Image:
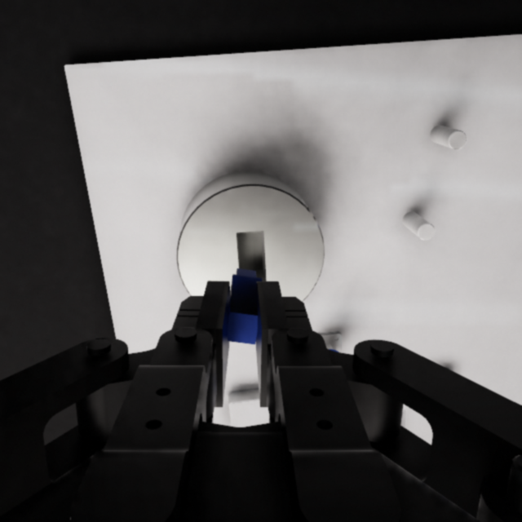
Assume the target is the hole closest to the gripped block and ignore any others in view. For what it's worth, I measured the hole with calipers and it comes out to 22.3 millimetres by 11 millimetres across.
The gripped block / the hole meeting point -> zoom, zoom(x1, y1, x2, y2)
zoom(140, 190, 310, 360)
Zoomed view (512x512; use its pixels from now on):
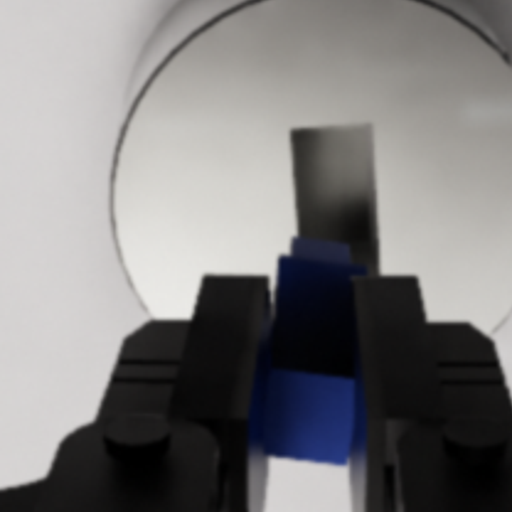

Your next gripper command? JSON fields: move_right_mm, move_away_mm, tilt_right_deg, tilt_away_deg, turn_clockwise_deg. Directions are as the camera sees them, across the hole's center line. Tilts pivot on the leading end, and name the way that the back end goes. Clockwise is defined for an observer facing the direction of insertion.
{"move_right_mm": 5.8, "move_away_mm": 1.0, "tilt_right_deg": 3, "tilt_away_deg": 2, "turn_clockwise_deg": -12}

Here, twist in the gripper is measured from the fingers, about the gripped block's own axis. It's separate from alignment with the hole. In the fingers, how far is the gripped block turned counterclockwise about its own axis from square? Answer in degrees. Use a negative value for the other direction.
-8
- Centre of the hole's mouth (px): (336, 204)
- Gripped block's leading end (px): (308, 313)
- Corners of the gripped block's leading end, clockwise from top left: (291, 235), (349, 243), (325, 388), (269, 381)
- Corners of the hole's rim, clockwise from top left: (289, 129), (372, 122), (380, 276), (301, 283)
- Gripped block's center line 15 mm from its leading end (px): (309, 369)
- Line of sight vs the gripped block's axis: 23 deg
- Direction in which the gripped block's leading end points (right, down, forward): [-0.04, -0.33, 0.94]
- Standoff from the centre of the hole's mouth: 0.0348 m
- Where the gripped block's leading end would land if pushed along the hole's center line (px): (292, 205)
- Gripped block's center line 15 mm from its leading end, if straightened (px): (317, 373)
